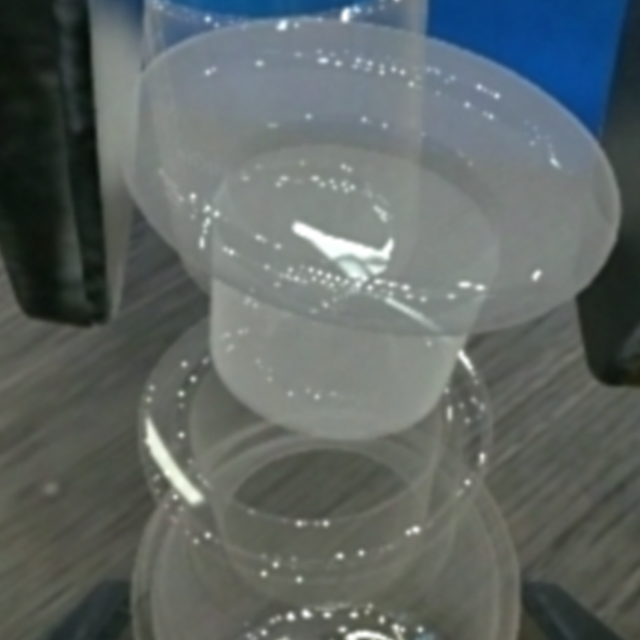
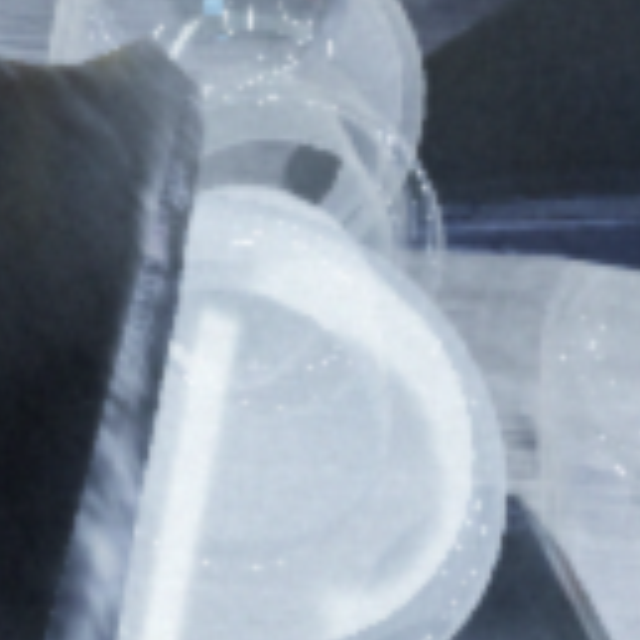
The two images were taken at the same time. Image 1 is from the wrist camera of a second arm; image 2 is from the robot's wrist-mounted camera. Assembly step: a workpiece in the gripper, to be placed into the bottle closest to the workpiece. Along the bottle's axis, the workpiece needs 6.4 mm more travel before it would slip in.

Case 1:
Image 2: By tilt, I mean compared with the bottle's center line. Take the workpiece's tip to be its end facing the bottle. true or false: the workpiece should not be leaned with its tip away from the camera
true
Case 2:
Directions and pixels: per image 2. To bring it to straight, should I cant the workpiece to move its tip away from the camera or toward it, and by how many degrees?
Tip toward the camera, 6°
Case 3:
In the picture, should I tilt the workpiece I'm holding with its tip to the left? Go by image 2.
Yes
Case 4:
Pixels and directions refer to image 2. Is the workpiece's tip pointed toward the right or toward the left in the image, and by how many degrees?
Toward the right, 12°
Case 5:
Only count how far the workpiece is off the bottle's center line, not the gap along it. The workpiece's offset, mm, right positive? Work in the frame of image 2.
-2.1 mm
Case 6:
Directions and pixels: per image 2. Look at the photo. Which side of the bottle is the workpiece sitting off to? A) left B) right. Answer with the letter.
A
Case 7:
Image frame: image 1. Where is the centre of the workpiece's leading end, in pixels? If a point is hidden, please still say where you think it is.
(330,352)
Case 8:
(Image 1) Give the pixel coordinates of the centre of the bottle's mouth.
(314,409)
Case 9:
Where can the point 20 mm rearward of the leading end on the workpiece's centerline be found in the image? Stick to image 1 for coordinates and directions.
(372,161)
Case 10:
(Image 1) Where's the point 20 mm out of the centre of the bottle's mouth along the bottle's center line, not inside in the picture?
(305,254)
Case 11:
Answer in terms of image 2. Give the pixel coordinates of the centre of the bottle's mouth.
(268,260)
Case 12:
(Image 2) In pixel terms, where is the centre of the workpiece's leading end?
(252,301)
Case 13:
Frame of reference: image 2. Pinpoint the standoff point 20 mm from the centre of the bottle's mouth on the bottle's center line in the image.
(300,414)
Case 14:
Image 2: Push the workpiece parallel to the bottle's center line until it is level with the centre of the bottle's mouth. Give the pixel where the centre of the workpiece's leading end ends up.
(245,258)
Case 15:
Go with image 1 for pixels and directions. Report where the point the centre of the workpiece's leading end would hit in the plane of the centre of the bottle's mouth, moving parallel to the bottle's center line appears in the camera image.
(331,396)
